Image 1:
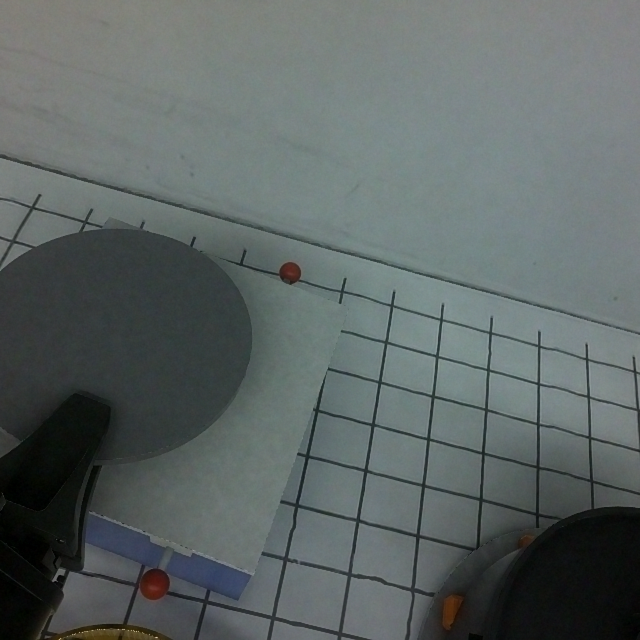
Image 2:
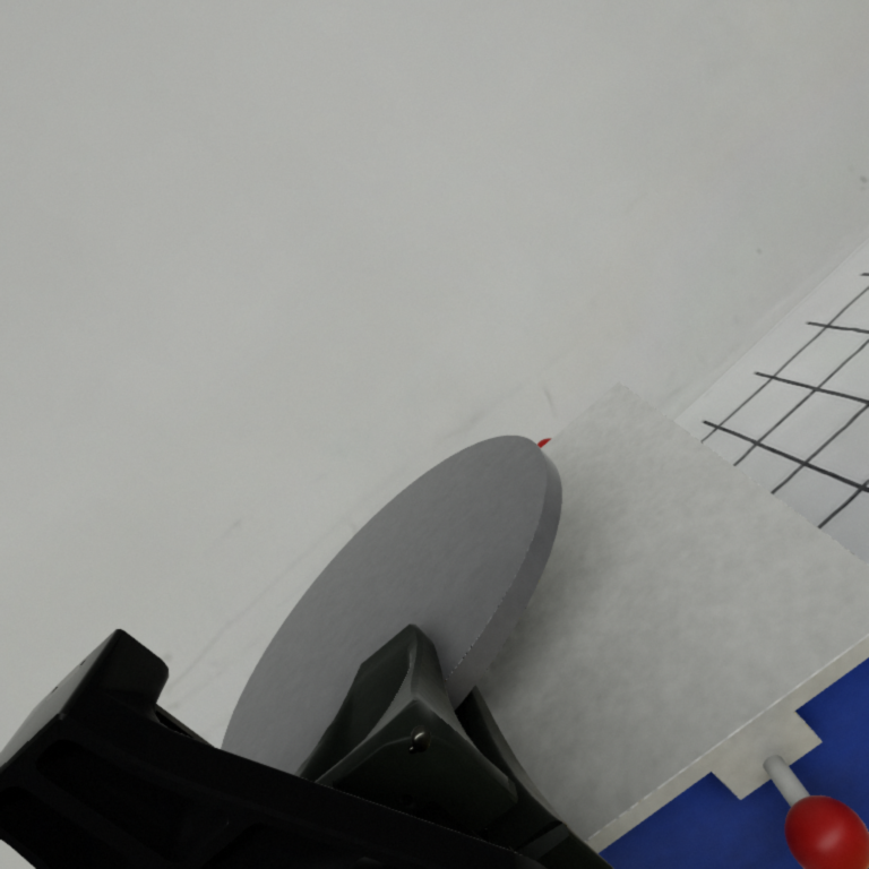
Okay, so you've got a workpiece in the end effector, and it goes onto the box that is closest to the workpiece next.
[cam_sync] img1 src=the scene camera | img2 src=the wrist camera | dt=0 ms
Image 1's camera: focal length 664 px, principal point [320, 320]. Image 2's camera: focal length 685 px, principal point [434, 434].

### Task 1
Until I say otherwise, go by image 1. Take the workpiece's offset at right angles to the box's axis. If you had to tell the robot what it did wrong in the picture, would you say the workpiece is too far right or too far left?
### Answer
I'd say it's too far left.
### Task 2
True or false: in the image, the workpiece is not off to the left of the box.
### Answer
False
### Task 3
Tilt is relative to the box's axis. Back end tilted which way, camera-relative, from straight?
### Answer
Away from the camera.
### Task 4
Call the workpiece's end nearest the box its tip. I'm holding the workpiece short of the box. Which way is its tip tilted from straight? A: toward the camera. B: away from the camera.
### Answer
A
